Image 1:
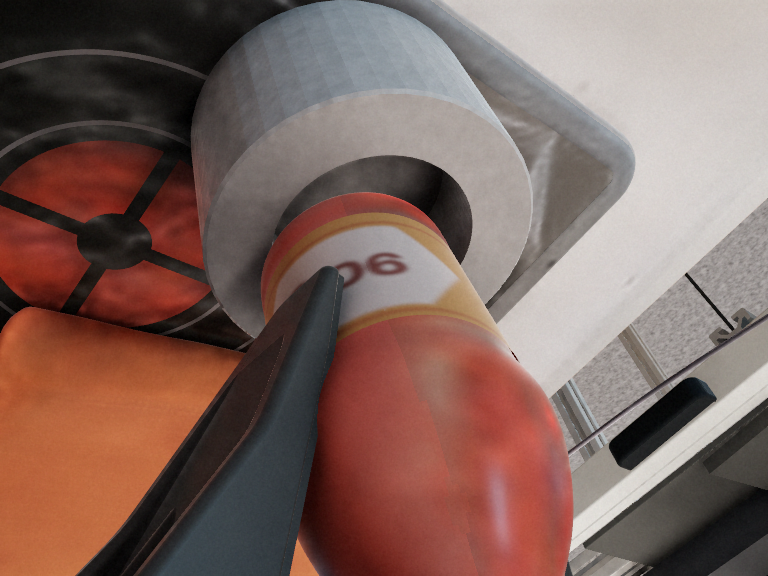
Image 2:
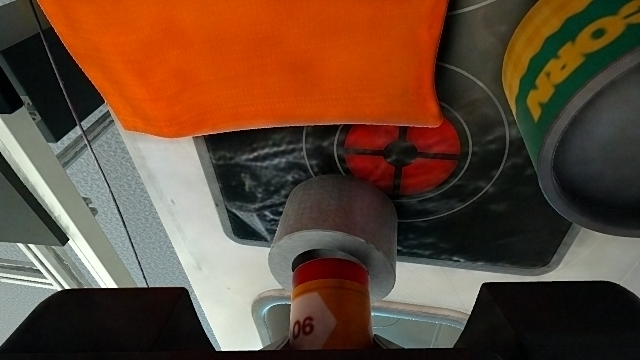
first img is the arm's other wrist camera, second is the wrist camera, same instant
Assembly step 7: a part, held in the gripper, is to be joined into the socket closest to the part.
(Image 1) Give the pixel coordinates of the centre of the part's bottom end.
(356, 277)
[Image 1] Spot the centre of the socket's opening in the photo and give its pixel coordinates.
(374, 244)
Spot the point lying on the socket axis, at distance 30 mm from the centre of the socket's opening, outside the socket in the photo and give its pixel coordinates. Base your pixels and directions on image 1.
(418, 363)
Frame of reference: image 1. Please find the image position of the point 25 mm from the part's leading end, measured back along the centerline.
(383, 353)
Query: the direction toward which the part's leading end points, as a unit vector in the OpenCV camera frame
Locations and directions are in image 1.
[-0.19, -0.47, 0.86]
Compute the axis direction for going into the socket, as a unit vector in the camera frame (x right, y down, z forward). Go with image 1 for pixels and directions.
[-0.23, -0.64, 0.73]
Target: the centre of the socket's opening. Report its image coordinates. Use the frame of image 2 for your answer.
(330, 274)
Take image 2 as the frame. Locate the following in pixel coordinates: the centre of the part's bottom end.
(330, 273)
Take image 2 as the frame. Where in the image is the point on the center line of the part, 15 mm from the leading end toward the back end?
(330, 306)
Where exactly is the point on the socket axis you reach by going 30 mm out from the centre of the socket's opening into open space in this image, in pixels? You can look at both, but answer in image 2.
(318, 335)
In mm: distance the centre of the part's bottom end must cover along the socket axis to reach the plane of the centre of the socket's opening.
4 mm
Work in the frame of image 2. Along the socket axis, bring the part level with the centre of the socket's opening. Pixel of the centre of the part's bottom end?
(331, 267)
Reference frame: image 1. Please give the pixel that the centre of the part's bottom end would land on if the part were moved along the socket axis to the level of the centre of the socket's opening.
(352, 264)
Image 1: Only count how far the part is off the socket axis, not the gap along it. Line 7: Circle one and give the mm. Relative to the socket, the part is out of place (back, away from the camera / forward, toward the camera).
Back, away from the camera, 3 mm
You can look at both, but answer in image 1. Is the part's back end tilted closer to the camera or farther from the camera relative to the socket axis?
closer
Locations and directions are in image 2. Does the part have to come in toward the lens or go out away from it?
out
